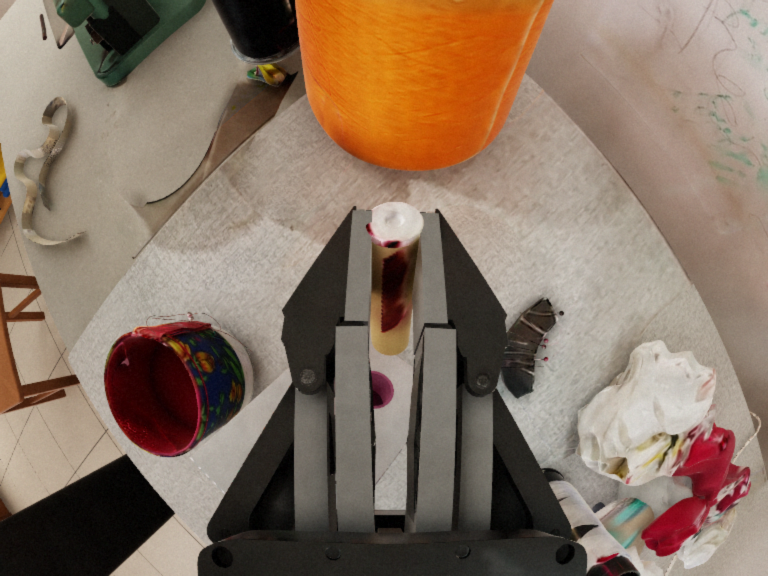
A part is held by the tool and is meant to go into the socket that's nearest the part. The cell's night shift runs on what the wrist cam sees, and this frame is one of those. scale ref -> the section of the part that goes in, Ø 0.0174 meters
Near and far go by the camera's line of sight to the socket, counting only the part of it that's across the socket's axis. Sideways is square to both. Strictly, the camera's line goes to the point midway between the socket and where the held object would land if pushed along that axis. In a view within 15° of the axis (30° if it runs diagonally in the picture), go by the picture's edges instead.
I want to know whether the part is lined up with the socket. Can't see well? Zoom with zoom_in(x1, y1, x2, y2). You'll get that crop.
zoom_in(290, 210, 550, 470)
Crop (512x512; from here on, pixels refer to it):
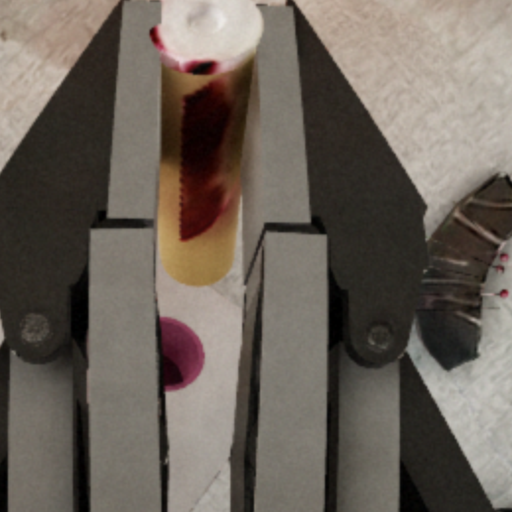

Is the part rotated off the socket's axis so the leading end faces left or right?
right

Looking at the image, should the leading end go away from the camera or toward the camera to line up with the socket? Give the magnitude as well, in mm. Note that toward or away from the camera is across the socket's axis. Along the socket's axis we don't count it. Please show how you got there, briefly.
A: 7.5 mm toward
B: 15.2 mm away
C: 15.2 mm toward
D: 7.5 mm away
Leading end at (197, 254), socket at (164, 352)
Gap along the axis ≈ 35.3 mm
Pushed straight in, it lands at (164, 326)
Its miss has a component of 23.9 px away from the camera
Scale that way ≈ 3.2 px/mm
Offset = 23.9 / 3.2 = 7.5 mm
Answer: A

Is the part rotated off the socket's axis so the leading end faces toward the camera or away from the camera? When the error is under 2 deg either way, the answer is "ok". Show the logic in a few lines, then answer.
Leading end at (197, 254)
50 mm back along its center line: (202, 111)
If it were straight, that would be at (266, 97)
The difference has a component of 31.8 px toward the camera
At about 3.64 px/mm, that's 31.8 / 3.64 = 8.7 mm
Its tail end leans asin(8.7 / 50) = 10° that way, so its leading end points away from the camera
Answer: away
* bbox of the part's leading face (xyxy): [160, 222, 234, 287]
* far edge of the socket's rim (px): (177, 325)
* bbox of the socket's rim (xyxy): [128, 321, 199, 385]
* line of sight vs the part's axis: 29 deg
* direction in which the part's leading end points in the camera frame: [0.00, 0.61, 0.79]
